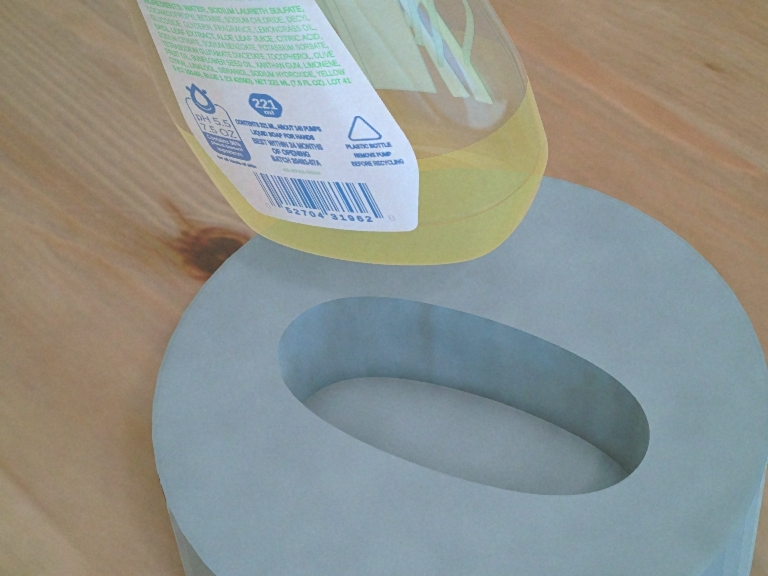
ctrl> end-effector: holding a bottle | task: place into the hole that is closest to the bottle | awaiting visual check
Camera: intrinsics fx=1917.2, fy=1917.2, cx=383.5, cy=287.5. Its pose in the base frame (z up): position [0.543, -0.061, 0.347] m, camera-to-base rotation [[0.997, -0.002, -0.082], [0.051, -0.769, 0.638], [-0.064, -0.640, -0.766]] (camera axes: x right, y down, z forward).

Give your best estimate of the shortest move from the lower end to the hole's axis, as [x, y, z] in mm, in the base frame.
[13.1, -27.1, 0.0]
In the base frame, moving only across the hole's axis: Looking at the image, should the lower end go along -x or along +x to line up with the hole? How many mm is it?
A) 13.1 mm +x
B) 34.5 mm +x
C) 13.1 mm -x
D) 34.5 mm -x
A
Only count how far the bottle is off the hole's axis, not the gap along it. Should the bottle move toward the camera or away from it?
toward
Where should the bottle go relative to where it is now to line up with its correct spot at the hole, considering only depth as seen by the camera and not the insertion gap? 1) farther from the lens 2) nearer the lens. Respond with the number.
2
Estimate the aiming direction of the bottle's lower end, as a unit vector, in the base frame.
[0.27, -0.06, -0.96]
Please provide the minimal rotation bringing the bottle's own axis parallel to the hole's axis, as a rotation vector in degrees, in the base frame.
[3, 16, 0]
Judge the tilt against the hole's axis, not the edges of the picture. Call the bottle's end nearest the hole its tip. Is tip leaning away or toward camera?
toward
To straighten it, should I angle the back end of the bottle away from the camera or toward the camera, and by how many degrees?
Toward the camera, 4.8 degrees
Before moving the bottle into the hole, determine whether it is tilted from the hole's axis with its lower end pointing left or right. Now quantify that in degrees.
15.5° right
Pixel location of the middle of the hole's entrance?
(458, 391)
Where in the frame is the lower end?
(390, 195)
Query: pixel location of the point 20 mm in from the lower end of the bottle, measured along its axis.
(355, 122)
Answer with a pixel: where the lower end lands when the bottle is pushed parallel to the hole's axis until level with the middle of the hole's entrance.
(398, 285)
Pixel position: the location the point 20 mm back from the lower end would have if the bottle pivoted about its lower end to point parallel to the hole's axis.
(383, 123)
